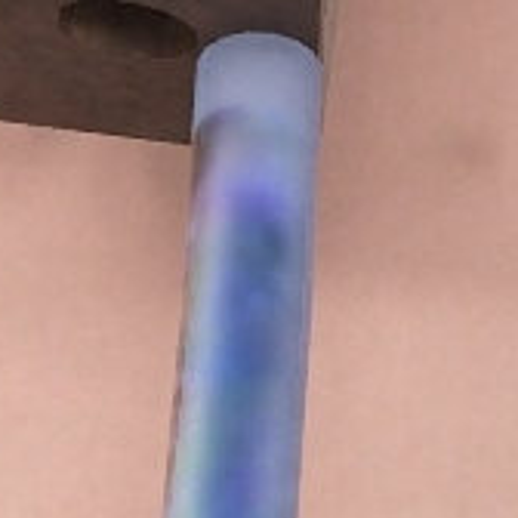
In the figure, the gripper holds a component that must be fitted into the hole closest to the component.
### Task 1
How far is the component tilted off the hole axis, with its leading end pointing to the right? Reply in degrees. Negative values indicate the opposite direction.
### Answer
-4
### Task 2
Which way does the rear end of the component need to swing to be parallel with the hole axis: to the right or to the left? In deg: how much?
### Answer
left, 4°
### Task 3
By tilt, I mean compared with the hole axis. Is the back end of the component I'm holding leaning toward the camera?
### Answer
Yes.
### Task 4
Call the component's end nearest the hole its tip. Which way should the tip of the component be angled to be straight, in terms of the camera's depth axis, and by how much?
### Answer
Toward the camera, 14°
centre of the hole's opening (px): (126, 30)
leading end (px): (259, 71)
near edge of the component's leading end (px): (265, 32)
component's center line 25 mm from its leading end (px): (239, 447)
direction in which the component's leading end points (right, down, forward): [0.04, -0.94, 0.35]
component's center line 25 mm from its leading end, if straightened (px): (202, 480)
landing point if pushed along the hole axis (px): (262, 51)
